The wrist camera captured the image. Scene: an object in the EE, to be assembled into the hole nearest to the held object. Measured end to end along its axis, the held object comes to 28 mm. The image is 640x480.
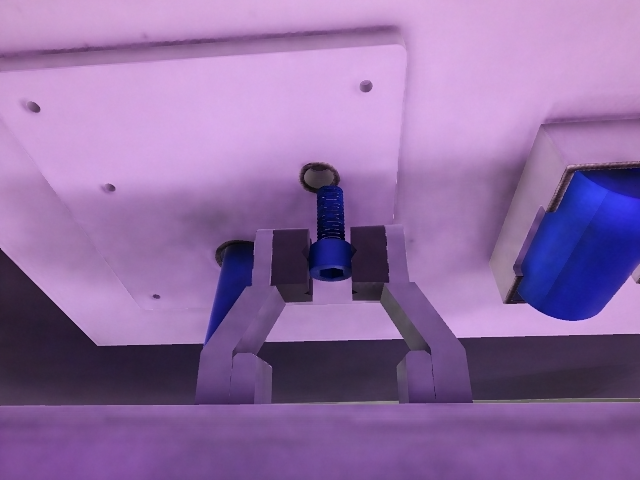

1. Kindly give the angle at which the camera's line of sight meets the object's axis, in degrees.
54 degrees
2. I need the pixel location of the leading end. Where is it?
(329, 191)
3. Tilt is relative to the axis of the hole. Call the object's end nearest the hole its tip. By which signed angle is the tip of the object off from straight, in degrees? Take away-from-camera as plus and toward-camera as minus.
-13°
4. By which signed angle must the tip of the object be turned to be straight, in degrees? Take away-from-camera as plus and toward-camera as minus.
+13°
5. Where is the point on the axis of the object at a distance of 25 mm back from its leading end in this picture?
(330, 264)
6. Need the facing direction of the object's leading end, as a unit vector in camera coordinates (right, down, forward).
[0.01, -0.87, 0.49]
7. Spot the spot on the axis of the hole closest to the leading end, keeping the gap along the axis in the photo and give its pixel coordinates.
(318, 185)
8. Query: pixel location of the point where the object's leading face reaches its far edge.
(329, 199)
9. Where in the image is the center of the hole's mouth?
(318, 178)
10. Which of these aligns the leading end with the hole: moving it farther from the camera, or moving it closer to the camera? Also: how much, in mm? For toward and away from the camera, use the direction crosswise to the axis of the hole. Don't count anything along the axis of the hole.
Closer, 2.3 mm
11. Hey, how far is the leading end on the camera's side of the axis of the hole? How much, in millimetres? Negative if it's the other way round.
-2.3
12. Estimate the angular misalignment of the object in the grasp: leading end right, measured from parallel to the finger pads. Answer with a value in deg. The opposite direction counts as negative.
0
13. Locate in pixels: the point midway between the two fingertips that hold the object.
(330, 231)
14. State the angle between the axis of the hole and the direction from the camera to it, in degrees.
39 degrees
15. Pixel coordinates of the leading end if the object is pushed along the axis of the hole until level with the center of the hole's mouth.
(329, 184)
